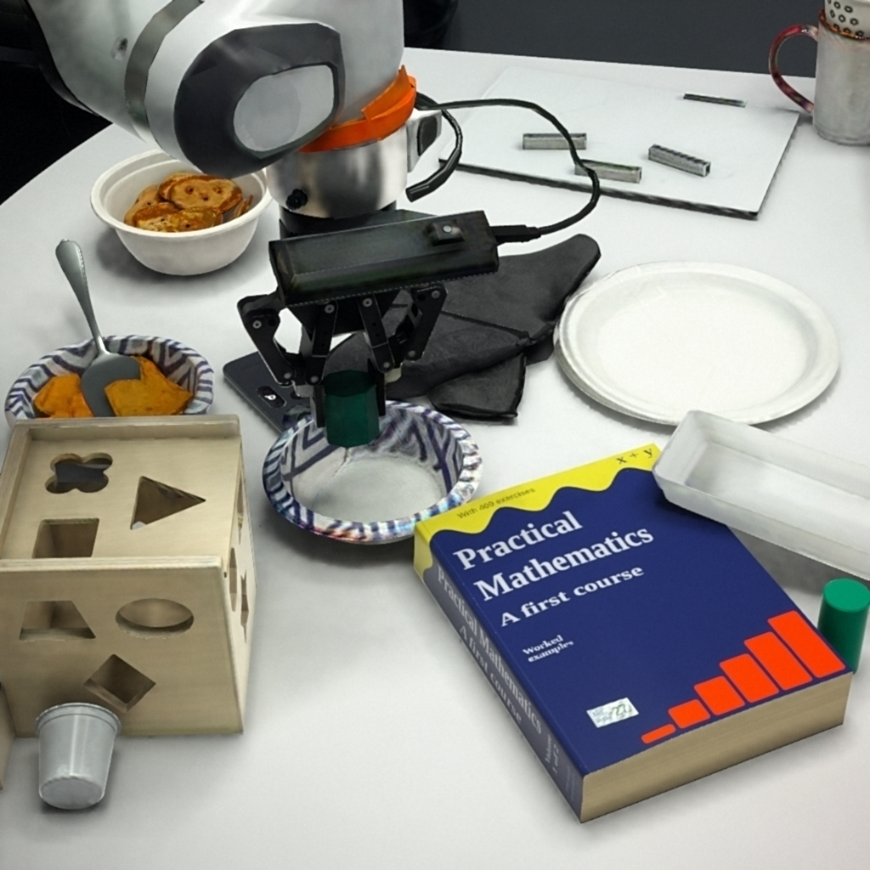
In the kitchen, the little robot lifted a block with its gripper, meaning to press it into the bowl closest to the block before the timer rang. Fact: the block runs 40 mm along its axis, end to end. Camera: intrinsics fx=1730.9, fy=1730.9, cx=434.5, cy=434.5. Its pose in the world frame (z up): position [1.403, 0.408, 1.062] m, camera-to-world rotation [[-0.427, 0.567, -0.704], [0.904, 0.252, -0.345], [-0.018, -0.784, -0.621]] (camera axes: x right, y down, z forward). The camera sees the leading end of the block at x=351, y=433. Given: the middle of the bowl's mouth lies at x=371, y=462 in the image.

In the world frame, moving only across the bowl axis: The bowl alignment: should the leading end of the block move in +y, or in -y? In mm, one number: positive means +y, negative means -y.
13.9

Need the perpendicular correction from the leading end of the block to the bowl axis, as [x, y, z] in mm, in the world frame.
[-1.8, 13.9, 0.0]

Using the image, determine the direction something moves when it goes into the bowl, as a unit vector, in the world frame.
[0.00, 0.00, -1.00]

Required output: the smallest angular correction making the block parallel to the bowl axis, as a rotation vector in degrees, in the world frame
[-5, 6, 0]

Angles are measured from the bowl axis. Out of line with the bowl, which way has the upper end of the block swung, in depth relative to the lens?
Away from the lens

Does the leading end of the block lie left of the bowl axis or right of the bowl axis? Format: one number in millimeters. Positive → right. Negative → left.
-13.0

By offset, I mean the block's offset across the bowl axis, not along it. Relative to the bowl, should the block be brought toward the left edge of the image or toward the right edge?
It should be brought toward the right edge.

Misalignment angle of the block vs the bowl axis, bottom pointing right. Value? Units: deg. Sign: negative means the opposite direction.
2

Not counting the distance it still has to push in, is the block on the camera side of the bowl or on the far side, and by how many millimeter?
On the far side, 5.3 mm.

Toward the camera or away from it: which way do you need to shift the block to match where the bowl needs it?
Toward

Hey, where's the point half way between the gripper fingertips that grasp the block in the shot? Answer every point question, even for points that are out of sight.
x=348, y=416

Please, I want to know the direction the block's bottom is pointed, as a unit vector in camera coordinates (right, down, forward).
[0.06, 0.86, 0.50]

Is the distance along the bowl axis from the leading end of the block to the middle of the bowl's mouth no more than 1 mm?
No

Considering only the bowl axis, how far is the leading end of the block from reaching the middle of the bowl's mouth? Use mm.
22.3 mm

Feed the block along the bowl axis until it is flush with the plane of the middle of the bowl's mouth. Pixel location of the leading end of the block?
x=352, y=458
